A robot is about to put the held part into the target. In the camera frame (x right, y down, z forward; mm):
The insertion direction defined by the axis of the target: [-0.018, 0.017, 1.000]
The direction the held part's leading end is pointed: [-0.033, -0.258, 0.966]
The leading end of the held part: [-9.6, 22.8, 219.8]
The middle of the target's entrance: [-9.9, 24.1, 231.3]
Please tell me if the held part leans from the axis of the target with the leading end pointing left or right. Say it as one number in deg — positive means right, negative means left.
-1
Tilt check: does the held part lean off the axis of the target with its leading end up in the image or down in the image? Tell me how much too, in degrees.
16° up
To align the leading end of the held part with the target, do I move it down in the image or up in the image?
down
